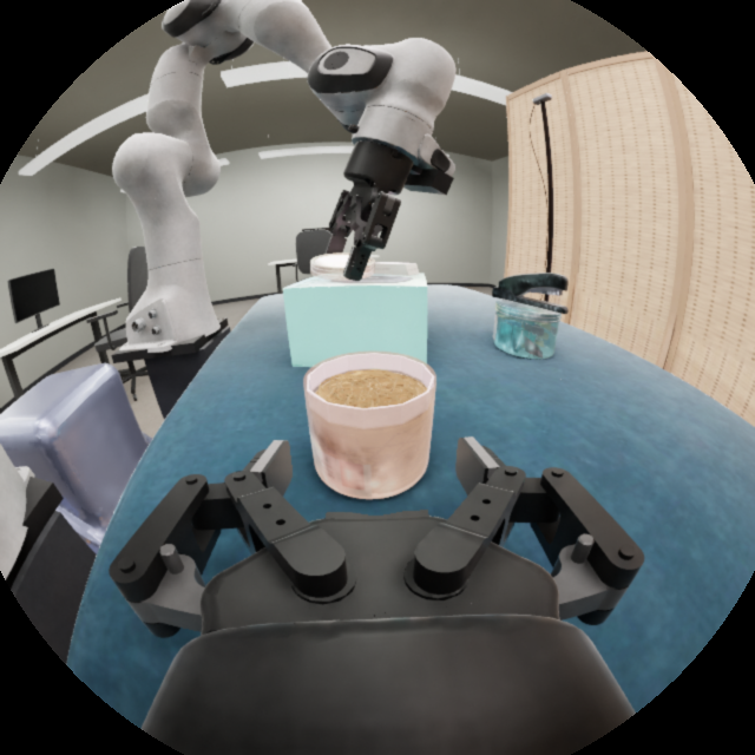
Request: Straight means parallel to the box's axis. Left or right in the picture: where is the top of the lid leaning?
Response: Right
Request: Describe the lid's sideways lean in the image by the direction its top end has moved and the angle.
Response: Right, 3.3°
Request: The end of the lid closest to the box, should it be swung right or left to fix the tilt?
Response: It should be swung right.
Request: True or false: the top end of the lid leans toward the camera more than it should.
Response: True
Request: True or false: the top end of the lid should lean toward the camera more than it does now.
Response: False
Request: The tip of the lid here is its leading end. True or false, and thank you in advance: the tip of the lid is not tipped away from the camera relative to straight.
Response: False
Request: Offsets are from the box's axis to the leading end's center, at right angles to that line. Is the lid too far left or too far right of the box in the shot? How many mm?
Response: Left, 28.0 mm
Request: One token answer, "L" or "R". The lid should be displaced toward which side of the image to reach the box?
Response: R
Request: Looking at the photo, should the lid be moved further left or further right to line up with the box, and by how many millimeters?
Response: Further right, 28.0 mm
